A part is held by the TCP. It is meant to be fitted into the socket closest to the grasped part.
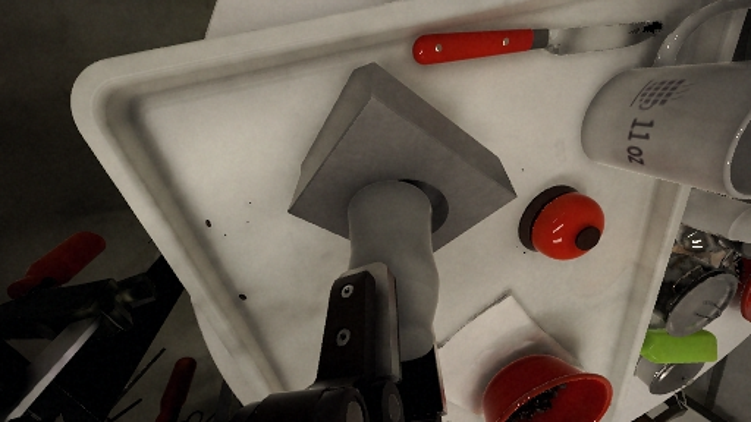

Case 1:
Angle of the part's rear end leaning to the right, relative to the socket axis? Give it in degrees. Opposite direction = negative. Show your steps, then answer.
Leading end at (389, 214)
30 mm back along its center line: (391, 258)
If it were straight, that would be at (390, 261)
The difference has a component of 1.4 px to the right
At about 2.17 px/mm, that's 1.4 / 2.17 = 0.6 mm
Its rear end leans asin(0.6 / 30) = 1° that way, so its leading end points to the left
Answer: +1
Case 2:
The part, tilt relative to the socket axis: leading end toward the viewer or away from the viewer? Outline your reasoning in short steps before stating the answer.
Leading end at (389, 214)
30 mm back along its center line: (391, 258)
If it were straight, that would be at (390, 261)
The difference has a component of 2.6 px toward the viewer
At about 1.24 px/mm, that's 2.6 / 1.24 = 2.1 mm
Its rear end leans asin(2.1 / 30) = 4° that way, so its leading end points away from the viewer
Answer: Away
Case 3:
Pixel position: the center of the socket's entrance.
(403, 214)
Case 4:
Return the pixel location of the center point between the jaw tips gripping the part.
(391, 295)
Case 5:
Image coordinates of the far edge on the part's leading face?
(391, 242)
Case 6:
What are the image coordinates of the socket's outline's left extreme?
(358, 215)
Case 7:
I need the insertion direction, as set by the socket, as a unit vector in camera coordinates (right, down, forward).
[0.03, -0.72, 0.70]
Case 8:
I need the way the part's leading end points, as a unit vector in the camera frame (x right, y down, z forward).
[0.01, -0.66, 0.75]
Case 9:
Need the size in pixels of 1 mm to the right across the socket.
1.8
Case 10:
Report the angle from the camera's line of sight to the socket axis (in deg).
47°
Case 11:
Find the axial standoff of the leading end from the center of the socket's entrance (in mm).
2.3 mm
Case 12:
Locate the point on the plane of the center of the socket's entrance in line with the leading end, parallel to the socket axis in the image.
(389, 211)
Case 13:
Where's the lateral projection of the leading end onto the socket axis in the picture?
(403, 217)
